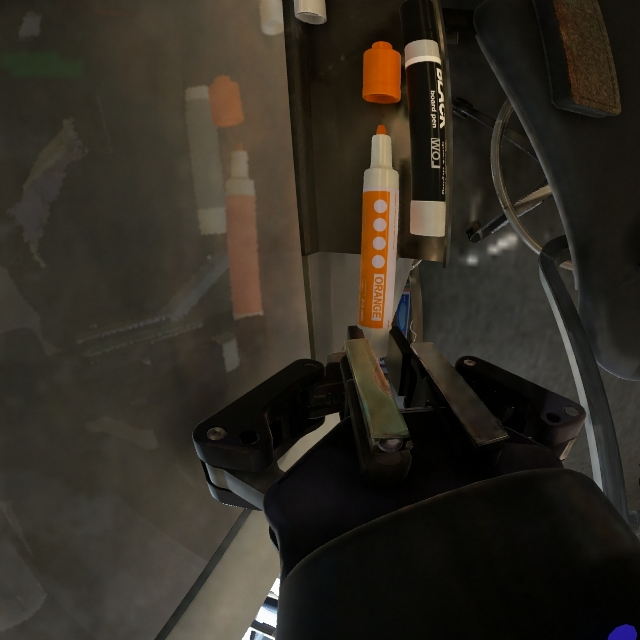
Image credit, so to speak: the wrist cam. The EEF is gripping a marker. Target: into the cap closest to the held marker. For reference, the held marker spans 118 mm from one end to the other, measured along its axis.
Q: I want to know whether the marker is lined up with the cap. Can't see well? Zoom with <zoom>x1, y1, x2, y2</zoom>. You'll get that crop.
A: <zoom>300, 60, 440, 200</zoom>
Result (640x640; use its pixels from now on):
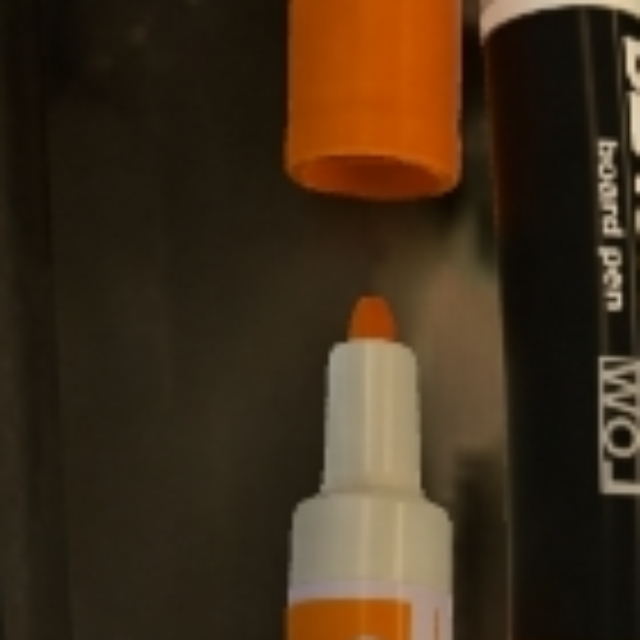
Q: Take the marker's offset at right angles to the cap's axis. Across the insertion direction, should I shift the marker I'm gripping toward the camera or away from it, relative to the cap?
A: I should shift it toward the camera.
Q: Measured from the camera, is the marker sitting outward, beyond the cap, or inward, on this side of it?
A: Outward
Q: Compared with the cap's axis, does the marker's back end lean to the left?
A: No
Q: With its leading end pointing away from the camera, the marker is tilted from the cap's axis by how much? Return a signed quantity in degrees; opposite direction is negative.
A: 10
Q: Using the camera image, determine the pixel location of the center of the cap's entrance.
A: (371, 177)
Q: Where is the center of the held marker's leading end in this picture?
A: (372, 299)
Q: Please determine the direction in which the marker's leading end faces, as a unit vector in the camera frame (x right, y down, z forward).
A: [0.03, -0.97, -0.24]
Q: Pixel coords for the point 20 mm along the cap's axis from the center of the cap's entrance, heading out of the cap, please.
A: (366, 354)
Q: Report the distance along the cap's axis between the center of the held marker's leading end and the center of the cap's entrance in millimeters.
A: 12.4 mm
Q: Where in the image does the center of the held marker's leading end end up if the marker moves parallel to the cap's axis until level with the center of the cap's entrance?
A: (375, 195)
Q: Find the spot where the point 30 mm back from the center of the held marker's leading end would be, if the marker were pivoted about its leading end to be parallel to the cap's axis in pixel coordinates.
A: (360, 562)
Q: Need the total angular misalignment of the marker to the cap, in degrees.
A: 11°
